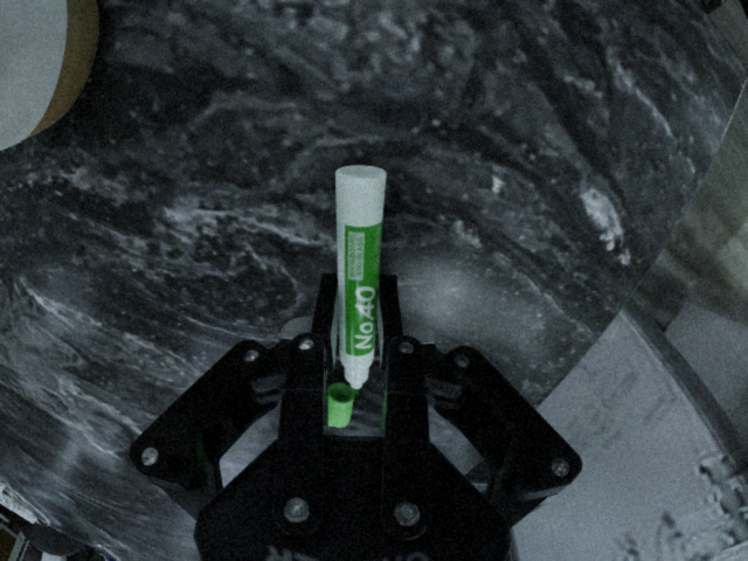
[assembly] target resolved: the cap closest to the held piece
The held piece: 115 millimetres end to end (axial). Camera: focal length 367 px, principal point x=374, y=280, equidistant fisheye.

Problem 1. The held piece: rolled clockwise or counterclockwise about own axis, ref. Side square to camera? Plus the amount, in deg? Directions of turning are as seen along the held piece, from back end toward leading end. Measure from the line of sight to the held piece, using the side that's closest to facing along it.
Can't tell exactly from this view: somewhere between 11° clockwise and 18° counterclockwise. A closer look or another angle would help.

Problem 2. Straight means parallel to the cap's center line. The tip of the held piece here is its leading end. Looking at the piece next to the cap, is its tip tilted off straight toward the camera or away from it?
Its tip is tilted off away from the camera.

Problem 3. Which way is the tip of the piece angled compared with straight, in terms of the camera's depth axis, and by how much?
Away from the camera, 3°

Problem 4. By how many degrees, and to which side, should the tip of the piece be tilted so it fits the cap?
11° to the left

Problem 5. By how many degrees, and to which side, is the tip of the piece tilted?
11° to the right

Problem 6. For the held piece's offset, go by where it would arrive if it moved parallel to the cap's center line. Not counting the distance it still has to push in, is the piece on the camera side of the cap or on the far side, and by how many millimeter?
On the camera side, 4 mm.

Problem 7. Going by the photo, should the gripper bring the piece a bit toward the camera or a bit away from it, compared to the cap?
A bit away from the camera, 4 mm.
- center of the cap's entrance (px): x=341, y=392
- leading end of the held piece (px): x=356, y=392
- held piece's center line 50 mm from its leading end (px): x=357, y=318
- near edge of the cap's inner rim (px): x=338, y=400
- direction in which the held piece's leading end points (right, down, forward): [-0.04, 0.85, 0.53]

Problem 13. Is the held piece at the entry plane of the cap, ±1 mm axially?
no
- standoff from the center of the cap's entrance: 8 mm
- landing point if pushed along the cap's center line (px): x=353, y=401
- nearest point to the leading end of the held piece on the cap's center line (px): x=343, y=382
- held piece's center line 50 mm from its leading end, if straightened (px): x=379, y=319
